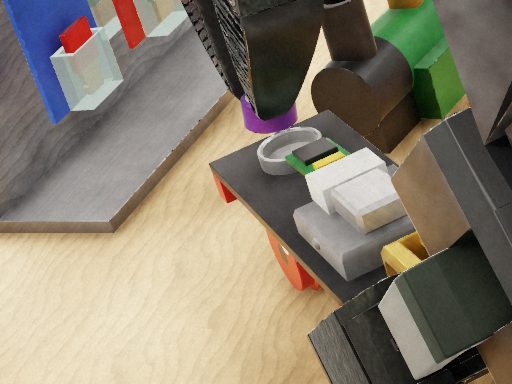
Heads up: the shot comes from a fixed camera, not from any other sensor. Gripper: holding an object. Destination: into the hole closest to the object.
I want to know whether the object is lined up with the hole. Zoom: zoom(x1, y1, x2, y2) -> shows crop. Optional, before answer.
zoom(220, 80, 350, 210)
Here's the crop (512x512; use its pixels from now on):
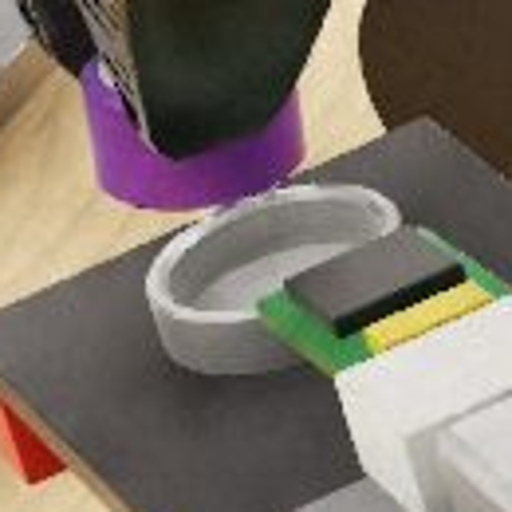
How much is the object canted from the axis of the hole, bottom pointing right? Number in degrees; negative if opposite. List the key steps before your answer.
Bottom at (201, 167)
10 mm back along its center line: (185, 59)
If it were straight, that would be at (167, 63)
The difference has a component of 18.1 px right
At about 11.98 px/mm, that's 18.1 / 11.98 = 1.5 mm
Its upper end leans asin(1.5 / 10) = 9° that way, so its bottom points left
Answer: -9
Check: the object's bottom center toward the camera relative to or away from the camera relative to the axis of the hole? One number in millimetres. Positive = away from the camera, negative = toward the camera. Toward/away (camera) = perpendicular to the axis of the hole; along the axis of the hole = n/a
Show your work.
Bottom at (201, 167), hole at (272, 250)
Gap along the axis ≈ 14.8 mm
Pushed straight in, it lands at (250, 316)
Its miss has a component of 56.3 px toward the camera
Scale that way ≈ 5.1 px/mm
Offset = 56.3 / 5.1 = 11.0 mm
Answer: -11.0
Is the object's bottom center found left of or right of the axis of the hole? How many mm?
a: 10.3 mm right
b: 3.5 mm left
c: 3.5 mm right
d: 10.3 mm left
b
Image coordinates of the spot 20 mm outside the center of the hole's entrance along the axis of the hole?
(207, 49)
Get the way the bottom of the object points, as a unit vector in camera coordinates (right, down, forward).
[0.14, 0.88, 0.46]
